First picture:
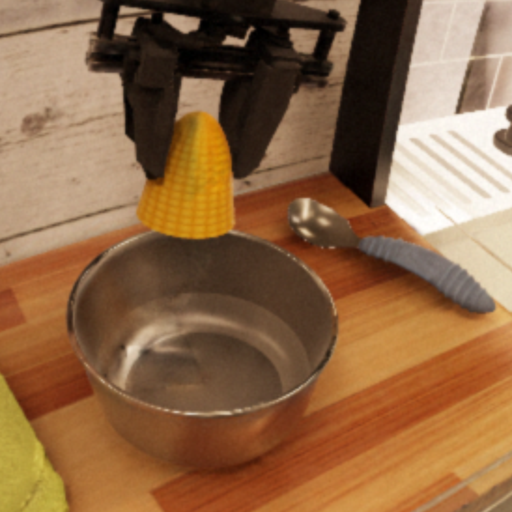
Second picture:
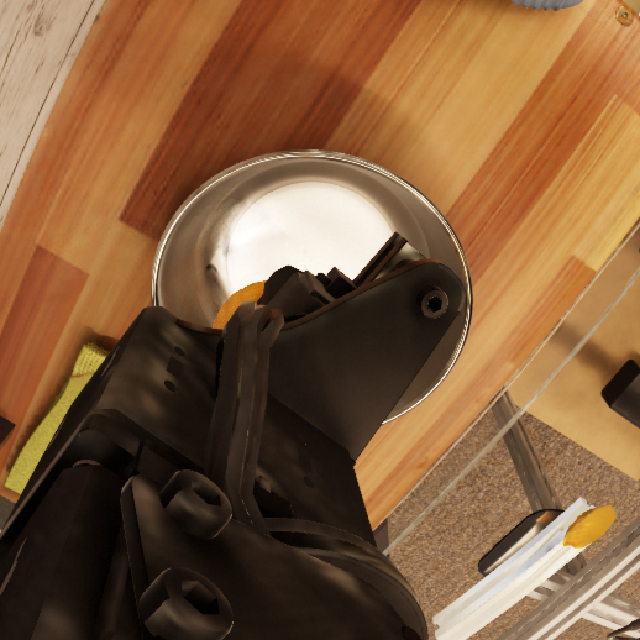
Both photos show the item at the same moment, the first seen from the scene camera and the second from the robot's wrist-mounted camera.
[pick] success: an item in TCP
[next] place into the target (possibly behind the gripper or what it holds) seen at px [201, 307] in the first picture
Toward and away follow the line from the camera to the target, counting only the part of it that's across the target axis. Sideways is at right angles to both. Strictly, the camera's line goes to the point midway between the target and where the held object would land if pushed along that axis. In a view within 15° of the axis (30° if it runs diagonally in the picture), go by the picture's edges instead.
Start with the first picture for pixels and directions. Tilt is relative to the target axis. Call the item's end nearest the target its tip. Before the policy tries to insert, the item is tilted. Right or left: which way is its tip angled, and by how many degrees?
Left, 6 degrees

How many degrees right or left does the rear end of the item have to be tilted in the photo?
6° left.

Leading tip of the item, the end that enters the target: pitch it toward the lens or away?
Away

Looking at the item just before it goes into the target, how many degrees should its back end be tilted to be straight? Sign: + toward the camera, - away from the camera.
+11°

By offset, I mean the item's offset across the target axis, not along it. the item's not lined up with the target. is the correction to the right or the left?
to the right

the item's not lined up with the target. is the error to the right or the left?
to the left

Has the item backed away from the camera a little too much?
Yes
